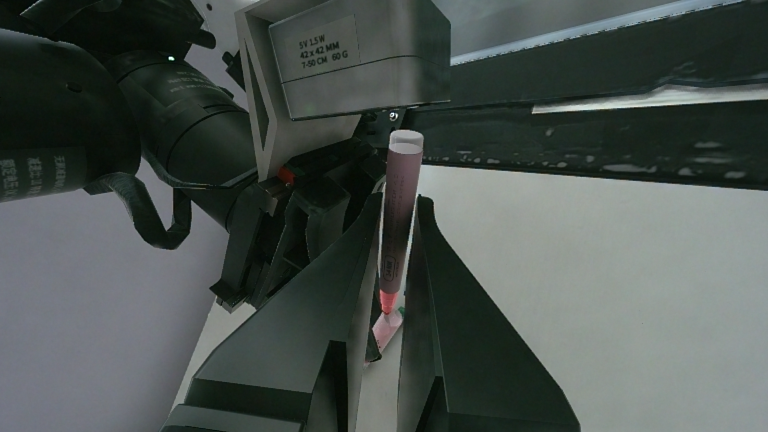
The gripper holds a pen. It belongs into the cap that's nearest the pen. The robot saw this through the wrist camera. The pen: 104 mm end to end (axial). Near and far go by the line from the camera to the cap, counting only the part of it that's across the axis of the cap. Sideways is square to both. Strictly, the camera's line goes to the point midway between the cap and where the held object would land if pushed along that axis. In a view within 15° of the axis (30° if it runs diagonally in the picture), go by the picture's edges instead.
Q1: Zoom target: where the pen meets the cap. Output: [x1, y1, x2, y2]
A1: [330, 260, 430, 360]
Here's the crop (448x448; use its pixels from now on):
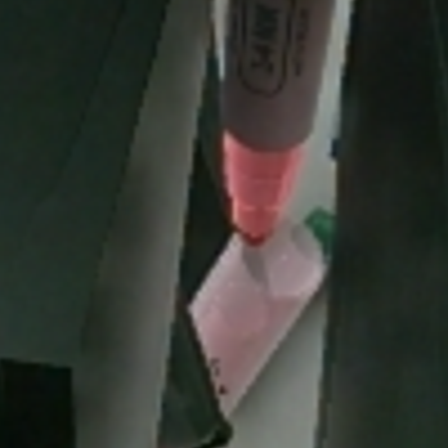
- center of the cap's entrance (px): (280,254)
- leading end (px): (252,243)
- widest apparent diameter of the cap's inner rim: 85 px
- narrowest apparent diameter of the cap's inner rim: 69 px
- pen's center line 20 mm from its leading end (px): (262,149)
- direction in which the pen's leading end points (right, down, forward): [-0.06, 0.81, 0.58]
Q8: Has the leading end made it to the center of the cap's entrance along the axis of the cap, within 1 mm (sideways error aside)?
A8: yes
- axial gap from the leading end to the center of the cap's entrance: 0.8 mm
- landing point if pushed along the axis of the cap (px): (250,246)
